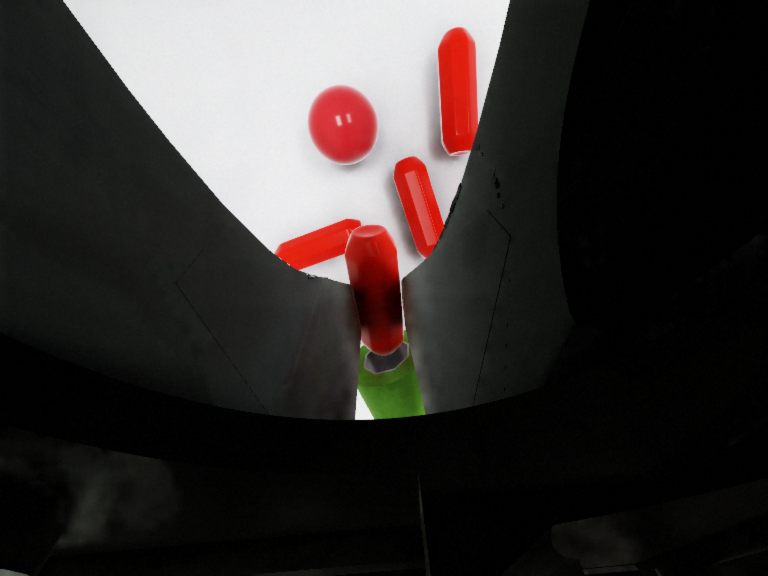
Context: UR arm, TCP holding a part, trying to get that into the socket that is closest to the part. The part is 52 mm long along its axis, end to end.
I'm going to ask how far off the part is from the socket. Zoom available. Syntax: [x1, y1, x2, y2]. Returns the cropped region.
[230, 180, 460, 410]
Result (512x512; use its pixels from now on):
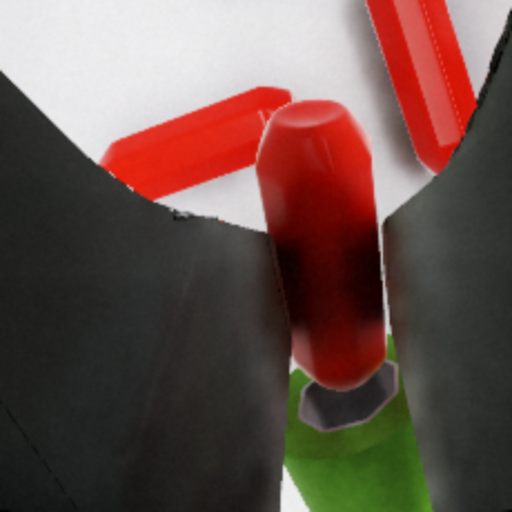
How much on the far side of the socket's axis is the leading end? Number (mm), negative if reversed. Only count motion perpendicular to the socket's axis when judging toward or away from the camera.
3.5
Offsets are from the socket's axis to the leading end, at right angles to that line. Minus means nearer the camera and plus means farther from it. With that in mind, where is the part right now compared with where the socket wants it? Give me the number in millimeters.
+3.5 mm
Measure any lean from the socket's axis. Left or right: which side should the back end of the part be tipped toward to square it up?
Left
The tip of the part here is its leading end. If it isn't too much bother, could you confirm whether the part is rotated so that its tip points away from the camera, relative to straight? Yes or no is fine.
Yes
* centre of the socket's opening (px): [348, 390]
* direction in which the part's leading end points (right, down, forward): [0.10, 0.82, 0.57]
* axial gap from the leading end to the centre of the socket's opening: 2.2 mm
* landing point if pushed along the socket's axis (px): [347, 378]
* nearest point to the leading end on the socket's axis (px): [343, 381]
